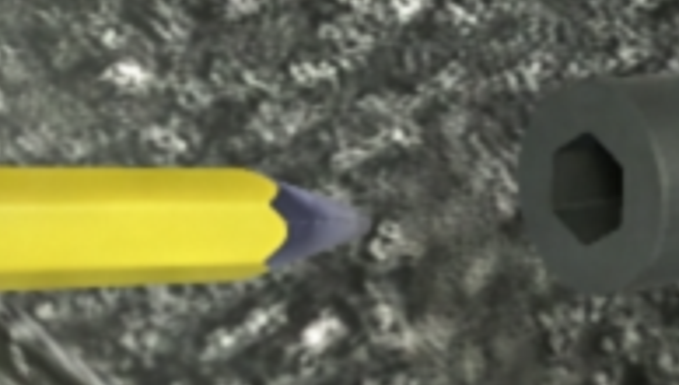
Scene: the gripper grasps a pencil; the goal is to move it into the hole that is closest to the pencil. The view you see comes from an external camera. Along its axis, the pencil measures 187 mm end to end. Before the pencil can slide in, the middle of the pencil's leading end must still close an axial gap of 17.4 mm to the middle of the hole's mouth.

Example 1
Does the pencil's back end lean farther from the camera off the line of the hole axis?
No

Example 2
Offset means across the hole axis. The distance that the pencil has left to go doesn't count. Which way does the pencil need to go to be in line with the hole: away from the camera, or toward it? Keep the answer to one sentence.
It needs to go toward the camera.

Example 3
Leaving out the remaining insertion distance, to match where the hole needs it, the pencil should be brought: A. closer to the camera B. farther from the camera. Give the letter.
A

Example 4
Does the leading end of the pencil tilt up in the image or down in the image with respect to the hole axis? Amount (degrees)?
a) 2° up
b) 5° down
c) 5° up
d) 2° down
b

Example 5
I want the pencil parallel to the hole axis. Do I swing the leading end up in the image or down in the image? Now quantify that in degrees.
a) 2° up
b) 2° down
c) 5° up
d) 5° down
c

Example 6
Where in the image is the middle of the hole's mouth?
(586, 189)

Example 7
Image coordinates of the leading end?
(367, 222)

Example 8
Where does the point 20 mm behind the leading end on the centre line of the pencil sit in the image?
(132, 226)

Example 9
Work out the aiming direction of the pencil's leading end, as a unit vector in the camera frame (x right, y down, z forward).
[0.70, 0.09, 0.71]

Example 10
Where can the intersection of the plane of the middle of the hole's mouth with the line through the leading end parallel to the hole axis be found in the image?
(546, 197)
